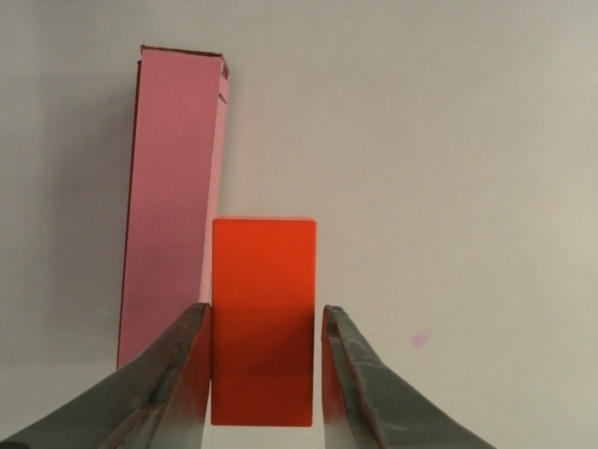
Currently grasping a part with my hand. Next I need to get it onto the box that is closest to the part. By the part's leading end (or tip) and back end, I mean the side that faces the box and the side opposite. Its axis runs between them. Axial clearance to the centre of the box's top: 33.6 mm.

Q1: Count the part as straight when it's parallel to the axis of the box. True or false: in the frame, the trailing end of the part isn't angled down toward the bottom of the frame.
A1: True

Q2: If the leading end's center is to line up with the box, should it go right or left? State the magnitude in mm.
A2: left, 33.8 mm

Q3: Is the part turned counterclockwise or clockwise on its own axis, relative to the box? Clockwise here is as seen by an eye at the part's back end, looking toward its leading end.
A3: counterclockwise

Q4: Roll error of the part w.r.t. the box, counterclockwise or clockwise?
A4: counterclockwise

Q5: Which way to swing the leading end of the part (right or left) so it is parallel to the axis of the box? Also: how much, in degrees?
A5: right, 0.6 degrees

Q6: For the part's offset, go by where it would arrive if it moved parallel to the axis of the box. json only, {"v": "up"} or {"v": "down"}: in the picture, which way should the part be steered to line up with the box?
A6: {"v": "up"}

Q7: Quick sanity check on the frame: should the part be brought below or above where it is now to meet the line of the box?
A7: Above
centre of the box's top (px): (163, 250)
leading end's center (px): (265, 311)
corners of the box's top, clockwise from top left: (138, 44), (222, 54), (185, 438), (108, 430)
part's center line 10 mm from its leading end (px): (263, 321)
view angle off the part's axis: 13.6 degrees
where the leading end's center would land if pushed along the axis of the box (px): (270, 280)
